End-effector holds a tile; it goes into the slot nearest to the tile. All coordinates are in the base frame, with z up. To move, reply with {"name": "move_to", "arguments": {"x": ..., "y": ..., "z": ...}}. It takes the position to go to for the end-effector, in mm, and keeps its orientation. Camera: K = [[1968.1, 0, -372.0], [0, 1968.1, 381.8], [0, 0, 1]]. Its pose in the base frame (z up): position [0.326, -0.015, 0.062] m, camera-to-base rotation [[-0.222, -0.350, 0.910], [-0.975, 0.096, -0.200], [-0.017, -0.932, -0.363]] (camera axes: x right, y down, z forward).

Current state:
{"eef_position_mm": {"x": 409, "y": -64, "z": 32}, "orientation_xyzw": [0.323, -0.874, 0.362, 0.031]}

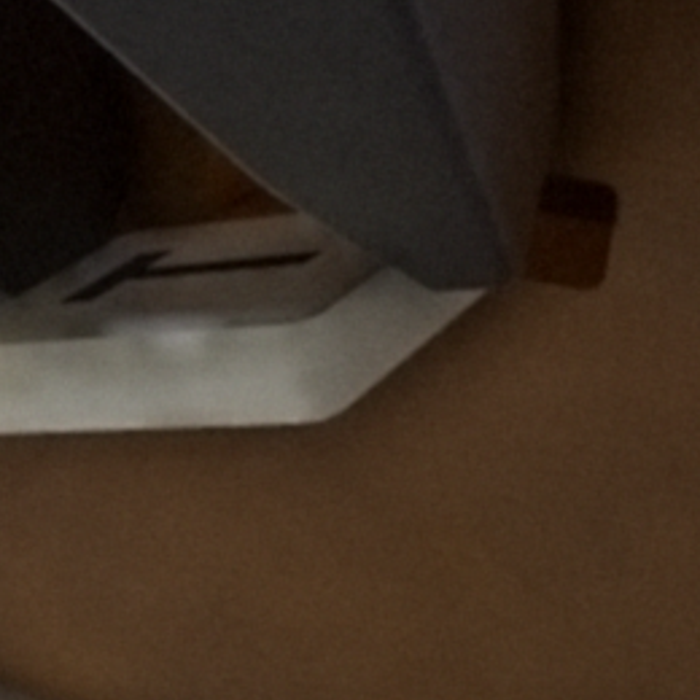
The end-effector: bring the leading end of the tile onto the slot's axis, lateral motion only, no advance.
{"name": "move_to", "arguments": {"x": 406, "y": -66, "z": 35}}
